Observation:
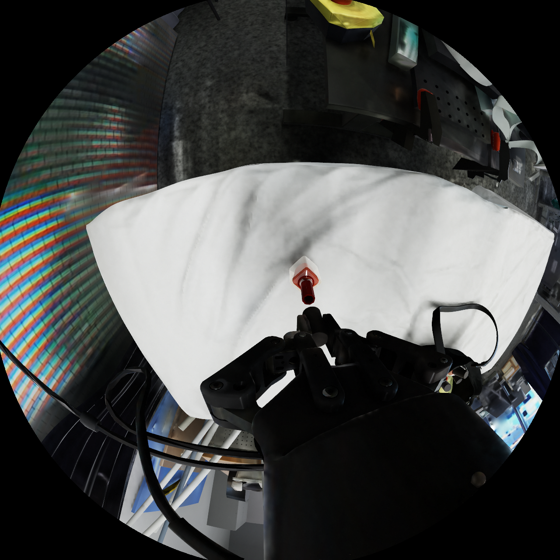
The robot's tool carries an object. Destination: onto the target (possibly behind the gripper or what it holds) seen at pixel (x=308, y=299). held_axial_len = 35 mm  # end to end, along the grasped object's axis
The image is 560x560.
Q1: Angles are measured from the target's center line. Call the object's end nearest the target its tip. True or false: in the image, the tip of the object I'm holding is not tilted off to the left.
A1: False
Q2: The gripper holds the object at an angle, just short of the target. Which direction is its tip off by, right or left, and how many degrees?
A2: Left, 3.3 degrees
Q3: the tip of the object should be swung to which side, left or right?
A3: right
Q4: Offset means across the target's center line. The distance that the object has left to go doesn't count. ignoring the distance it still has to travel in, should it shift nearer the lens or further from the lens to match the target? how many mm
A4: nearer the lens, 5.4 mm
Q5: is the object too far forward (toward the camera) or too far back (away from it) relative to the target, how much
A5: too far back, 5.4 mm
